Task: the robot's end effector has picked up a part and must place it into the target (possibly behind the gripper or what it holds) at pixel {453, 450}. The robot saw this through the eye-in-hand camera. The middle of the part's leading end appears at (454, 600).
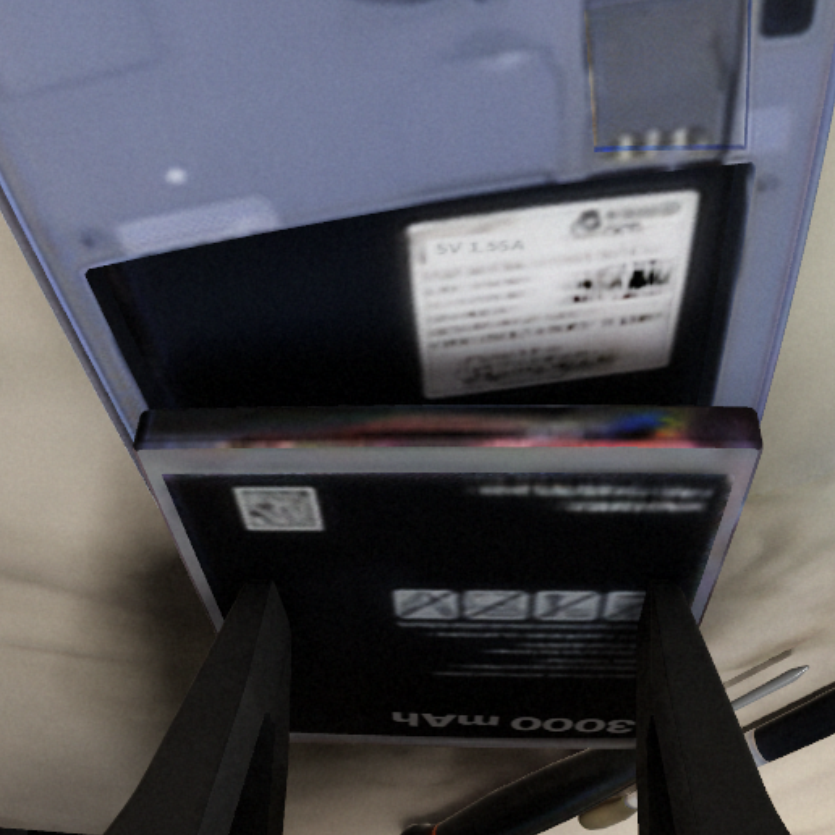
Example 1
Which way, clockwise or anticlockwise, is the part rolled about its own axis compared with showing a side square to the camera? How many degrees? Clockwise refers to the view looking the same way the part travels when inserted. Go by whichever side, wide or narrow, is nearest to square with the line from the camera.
anticlockwise, 2°

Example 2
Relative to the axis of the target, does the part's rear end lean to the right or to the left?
left

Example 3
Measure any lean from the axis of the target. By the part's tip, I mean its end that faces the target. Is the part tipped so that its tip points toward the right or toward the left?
Its tip points toward the right.

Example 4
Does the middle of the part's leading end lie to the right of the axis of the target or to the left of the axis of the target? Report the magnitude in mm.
left, 3.0 mm

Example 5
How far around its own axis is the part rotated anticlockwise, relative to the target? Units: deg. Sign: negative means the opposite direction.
-2

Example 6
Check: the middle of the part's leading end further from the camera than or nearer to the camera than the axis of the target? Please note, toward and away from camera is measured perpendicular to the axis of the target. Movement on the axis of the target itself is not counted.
further

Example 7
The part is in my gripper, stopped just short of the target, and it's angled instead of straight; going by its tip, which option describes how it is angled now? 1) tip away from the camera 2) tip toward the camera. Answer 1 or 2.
1

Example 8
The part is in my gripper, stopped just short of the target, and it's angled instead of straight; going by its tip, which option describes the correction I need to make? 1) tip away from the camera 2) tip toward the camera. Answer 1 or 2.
2

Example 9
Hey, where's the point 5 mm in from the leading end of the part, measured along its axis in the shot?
(453, 635)

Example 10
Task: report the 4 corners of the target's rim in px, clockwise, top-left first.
(78, 268), (760, 158), (678, 567), (258, 632)

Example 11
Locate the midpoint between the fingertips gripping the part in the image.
(461, 603)

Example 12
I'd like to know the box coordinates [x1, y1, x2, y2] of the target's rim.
[78, 158, 760, 632]

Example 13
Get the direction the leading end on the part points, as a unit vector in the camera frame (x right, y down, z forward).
[0.09, -0.84, 0.54]

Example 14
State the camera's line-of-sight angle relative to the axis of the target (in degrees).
55°

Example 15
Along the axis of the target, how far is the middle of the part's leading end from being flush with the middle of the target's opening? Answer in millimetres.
11.9 mm

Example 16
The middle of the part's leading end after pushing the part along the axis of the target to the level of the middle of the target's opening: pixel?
(442, 522)
